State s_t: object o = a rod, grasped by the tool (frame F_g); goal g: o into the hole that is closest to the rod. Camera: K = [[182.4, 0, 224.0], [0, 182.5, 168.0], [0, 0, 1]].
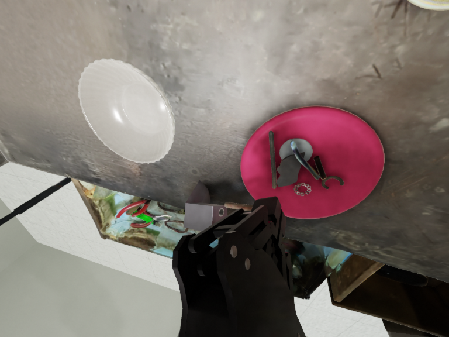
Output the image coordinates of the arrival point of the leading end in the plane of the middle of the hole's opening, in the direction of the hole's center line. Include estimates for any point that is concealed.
[216, 203]
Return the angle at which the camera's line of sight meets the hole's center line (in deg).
52
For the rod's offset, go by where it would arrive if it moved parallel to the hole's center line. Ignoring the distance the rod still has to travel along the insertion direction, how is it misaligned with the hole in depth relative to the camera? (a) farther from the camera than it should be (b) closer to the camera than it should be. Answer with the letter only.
b
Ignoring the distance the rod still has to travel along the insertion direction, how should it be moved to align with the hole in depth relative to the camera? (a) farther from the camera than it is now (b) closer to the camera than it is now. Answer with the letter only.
a
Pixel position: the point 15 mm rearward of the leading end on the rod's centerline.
[237, 206]
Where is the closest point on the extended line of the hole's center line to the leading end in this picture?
[229, 213]
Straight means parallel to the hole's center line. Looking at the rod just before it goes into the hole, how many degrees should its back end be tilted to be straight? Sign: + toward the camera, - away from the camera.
-8°
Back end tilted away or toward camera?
toward
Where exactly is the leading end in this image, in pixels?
[225, 204]
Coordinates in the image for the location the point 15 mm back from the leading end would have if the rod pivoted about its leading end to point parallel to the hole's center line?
[239, 206]
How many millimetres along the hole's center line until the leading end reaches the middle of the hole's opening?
10 mm
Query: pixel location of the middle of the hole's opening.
[221, 212]
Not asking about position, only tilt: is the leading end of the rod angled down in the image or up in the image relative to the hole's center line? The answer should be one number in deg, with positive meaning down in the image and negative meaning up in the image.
-1
